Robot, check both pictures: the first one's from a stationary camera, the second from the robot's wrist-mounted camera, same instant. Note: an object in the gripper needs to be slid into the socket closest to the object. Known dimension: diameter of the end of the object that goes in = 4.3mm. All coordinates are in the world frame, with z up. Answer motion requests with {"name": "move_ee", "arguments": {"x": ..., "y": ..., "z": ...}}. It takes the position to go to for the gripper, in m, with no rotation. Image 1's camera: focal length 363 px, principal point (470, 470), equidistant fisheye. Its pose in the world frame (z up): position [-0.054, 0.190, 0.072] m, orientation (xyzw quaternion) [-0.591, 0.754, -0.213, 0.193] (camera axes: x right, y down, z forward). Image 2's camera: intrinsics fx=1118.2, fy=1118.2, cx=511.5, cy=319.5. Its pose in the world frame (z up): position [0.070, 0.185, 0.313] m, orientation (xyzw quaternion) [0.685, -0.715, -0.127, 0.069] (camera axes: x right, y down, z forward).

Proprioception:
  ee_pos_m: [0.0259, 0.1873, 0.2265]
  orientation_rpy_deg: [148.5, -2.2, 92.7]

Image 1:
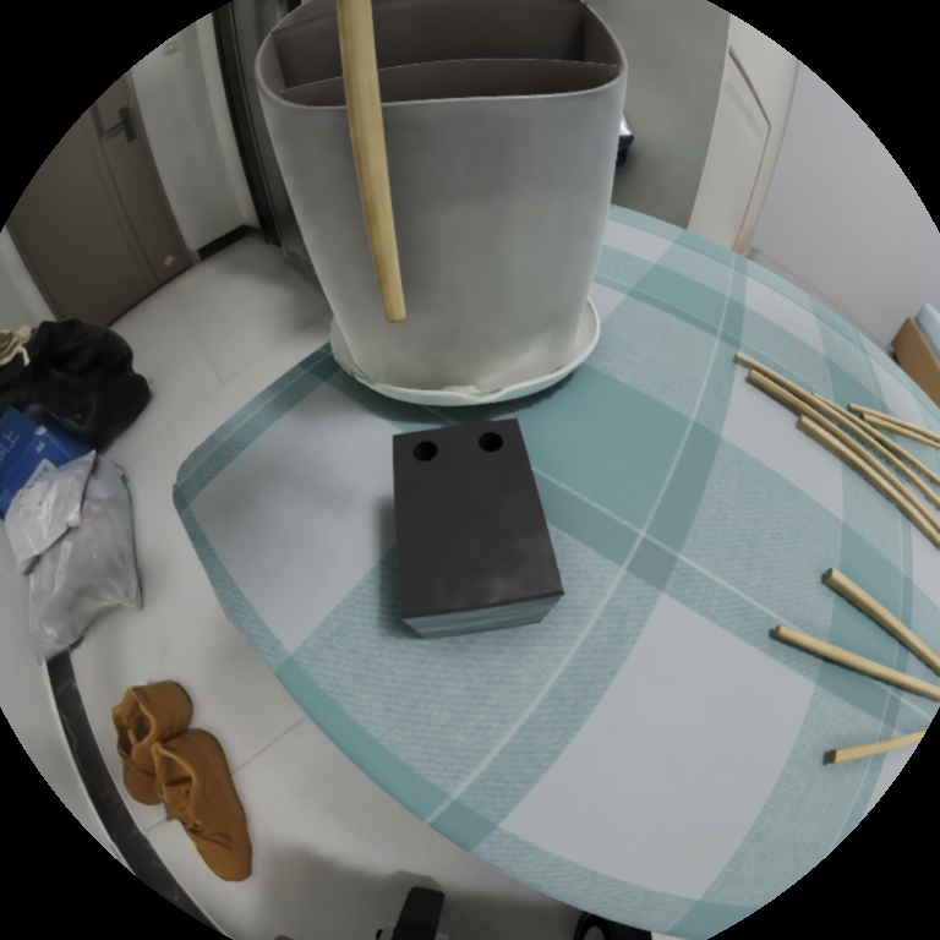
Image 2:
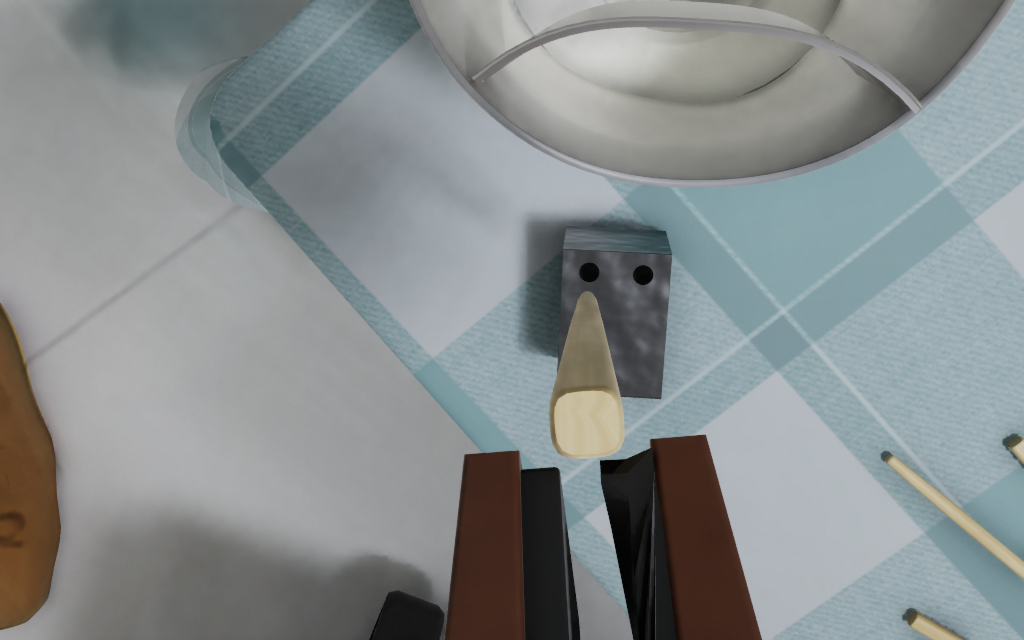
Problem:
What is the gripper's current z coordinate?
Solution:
0.2265
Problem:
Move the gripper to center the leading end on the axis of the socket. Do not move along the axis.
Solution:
{"name": "move_ee", "arguments": {"x": 0.0244, "y": 0.1872, "z": 0.2265}}
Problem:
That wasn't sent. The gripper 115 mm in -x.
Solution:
{"name": "move_ee", "arguments": {"x": -0.0891, "y": 0.1873, "z": 0.2265}}
